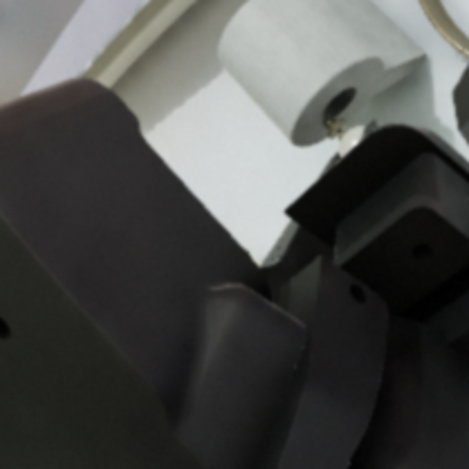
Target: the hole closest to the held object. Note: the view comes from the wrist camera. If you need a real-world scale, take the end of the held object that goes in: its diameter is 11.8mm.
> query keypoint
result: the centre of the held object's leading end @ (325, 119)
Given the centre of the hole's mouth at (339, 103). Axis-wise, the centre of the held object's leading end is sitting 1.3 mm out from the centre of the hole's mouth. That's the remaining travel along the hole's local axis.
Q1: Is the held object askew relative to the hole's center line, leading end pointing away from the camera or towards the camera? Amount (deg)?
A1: 3° towards

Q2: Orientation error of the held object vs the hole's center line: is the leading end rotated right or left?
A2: left

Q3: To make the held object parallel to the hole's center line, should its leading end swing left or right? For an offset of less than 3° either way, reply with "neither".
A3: right

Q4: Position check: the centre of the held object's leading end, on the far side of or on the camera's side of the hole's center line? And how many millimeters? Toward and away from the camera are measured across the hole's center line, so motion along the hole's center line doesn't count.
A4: 2.3 mm to the camera's side
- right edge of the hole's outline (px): (355, 88)
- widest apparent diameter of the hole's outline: 44 px
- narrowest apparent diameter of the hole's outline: 15 px
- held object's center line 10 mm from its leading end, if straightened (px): (347, 143)
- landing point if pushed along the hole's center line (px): (322, 116)
